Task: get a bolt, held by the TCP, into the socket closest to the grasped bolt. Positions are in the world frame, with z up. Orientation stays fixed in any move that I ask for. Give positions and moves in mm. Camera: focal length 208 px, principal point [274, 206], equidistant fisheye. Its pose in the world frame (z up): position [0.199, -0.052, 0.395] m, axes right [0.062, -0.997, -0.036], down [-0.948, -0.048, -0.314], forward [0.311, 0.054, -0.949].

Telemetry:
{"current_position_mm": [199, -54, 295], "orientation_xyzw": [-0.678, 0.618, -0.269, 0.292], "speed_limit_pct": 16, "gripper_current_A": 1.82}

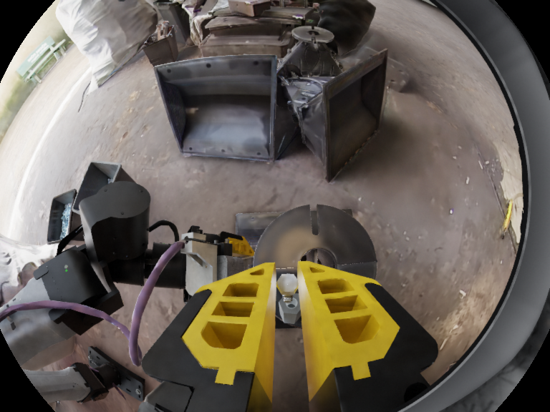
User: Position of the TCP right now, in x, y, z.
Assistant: [199, -54, 295]
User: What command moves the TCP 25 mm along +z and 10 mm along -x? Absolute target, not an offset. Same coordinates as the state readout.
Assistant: [189, -54, 320]
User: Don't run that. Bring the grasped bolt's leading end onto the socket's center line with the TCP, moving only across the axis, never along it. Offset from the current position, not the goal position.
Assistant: [2, -3, -1]
